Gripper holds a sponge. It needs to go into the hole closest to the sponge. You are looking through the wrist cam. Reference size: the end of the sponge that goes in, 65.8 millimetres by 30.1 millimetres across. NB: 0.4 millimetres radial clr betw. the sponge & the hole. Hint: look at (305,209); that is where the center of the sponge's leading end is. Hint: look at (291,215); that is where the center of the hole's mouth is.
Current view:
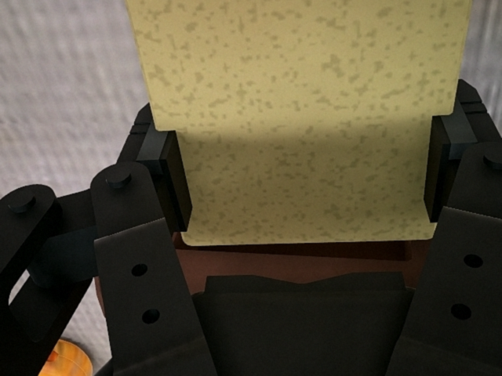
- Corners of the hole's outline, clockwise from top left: (197,180), (407,184), (413,261), (169,248)
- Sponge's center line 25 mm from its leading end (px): (300,132)
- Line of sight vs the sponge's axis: 52°
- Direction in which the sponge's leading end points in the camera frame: [0.11, 0.81, 0.57]
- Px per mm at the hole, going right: 3.4
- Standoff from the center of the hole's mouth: 5 mm
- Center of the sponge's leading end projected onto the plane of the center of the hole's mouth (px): (306,221)
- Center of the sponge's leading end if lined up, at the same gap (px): (290,203)

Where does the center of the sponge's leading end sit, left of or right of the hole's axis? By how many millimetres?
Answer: 4 mm right

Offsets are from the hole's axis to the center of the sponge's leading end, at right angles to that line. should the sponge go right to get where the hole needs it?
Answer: no

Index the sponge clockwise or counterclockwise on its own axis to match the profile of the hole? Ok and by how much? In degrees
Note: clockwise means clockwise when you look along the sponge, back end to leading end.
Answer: 6° clockwise

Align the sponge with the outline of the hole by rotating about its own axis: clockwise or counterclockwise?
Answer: Clockwise

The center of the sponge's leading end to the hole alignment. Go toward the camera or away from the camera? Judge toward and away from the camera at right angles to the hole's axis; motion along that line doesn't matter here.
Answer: Away

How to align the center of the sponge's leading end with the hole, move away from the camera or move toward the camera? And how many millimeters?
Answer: 3 mm away

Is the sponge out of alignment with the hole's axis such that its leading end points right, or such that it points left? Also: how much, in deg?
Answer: 1° left

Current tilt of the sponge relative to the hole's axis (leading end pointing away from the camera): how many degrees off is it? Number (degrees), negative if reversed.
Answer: -5

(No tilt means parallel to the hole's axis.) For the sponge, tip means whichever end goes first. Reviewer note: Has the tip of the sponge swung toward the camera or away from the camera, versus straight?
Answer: The tip has swung 5° toward the camera.

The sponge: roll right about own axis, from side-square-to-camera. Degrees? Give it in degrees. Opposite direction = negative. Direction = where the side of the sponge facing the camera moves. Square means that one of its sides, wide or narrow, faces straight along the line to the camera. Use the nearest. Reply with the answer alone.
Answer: -2
